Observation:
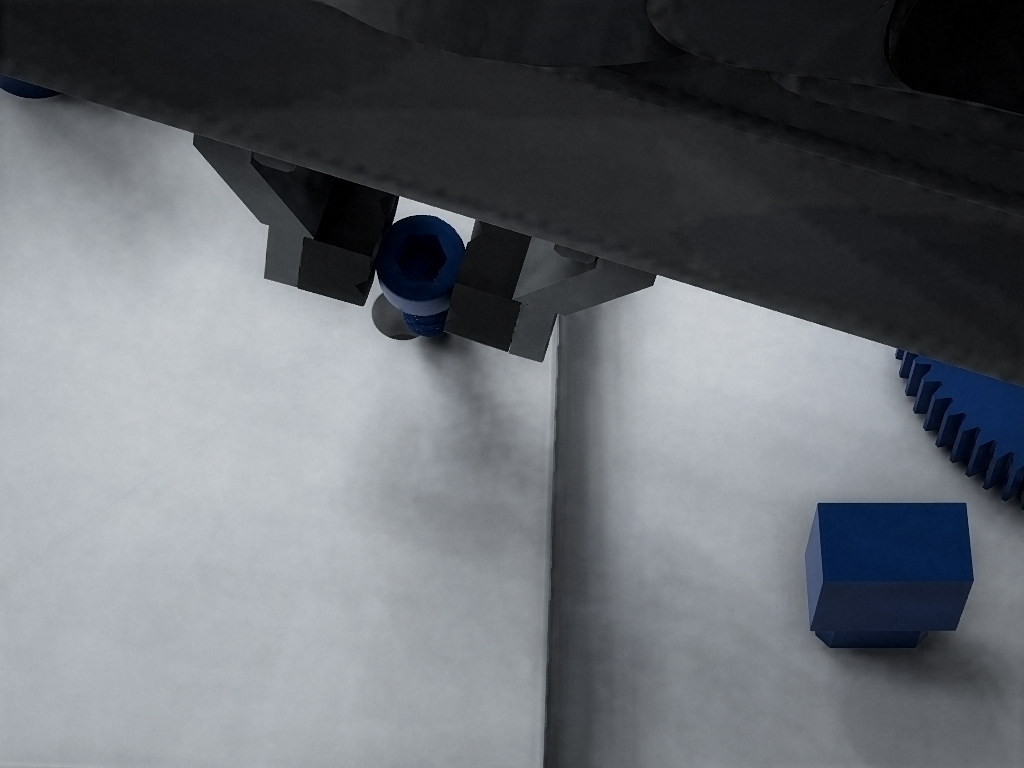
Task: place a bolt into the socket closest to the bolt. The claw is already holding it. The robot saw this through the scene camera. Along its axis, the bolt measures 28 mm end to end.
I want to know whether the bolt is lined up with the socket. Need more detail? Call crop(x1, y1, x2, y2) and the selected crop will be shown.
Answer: crop(320, 130, 630, 440)
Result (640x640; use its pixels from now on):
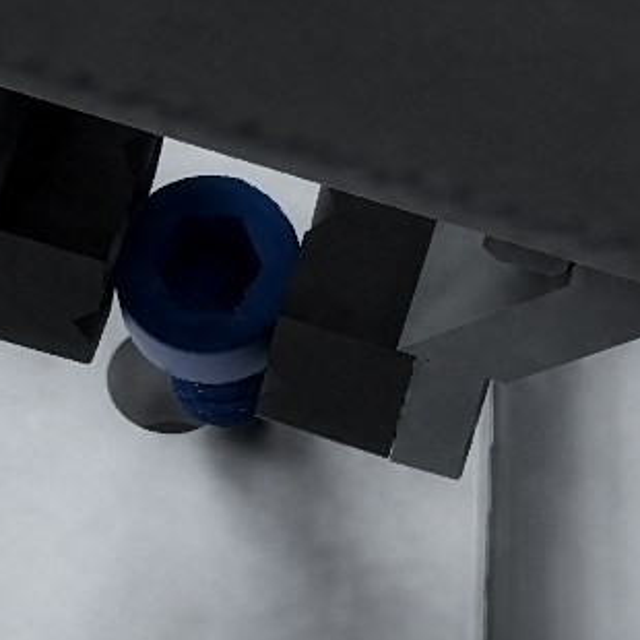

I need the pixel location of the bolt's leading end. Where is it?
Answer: (228, 373)

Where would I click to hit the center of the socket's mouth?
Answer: (171, 377)

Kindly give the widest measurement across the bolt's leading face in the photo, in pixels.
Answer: 115 px

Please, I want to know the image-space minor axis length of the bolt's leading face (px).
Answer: 109 px

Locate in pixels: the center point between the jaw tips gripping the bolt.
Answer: (200, 316)

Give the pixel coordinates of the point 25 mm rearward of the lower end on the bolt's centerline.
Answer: (209, 276)

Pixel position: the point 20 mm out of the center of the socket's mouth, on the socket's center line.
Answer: (171, 229)

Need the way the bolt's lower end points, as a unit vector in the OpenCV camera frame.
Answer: [0.03, 0.24, 0.97]

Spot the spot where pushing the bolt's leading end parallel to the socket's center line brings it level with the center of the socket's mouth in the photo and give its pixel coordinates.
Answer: (227, 394)

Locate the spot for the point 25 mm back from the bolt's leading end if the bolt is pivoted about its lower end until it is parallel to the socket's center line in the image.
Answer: (231, 184)

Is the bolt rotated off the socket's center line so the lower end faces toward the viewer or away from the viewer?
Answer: Away

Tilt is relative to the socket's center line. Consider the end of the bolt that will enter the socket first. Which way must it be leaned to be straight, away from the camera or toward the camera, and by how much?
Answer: Toward the camera, 16°

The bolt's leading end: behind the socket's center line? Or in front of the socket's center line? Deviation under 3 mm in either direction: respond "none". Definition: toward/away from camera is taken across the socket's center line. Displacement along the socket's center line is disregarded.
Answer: none

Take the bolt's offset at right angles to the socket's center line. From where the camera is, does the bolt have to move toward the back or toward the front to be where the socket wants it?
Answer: back

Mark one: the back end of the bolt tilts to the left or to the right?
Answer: left

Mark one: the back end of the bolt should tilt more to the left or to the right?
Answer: right

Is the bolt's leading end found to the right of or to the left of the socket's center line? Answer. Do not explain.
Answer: Right
